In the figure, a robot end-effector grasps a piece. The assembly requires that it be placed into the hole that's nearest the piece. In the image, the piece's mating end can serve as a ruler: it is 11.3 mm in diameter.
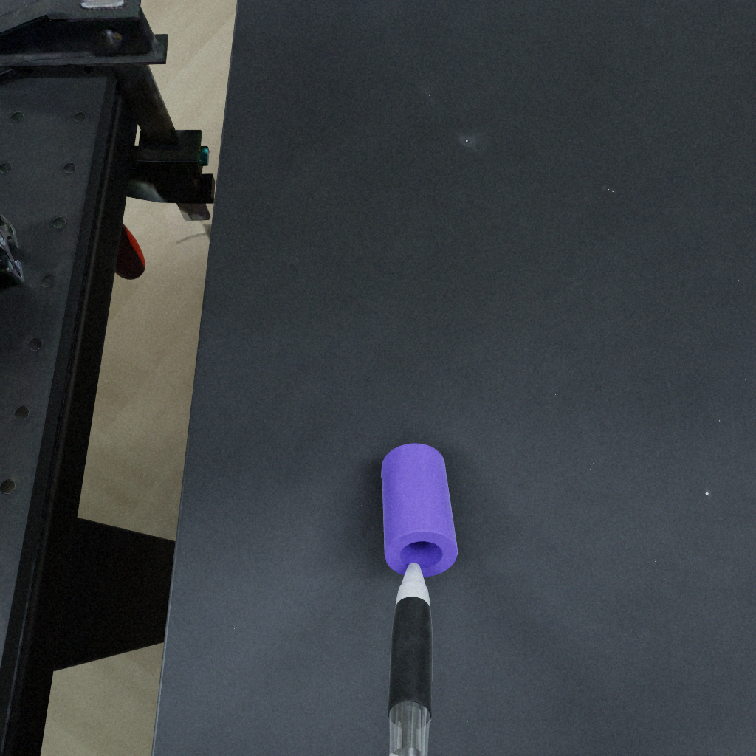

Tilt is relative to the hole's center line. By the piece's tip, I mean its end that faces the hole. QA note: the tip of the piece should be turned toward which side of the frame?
Left
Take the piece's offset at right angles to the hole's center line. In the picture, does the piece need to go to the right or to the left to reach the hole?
It needs to go to the right.
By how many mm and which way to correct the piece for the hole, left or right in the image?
2.6 mm right
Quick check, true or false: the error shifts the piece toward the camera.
False
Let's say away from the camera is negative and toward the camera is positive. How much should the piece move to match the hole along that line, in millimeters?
+4.0 mm
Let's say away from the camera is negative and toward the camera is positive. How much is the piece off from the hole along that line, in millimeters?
-4.0 mm
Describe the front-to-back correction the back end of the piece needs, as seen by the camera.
Leaning away from the camera
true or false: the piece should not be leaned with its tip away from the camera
true
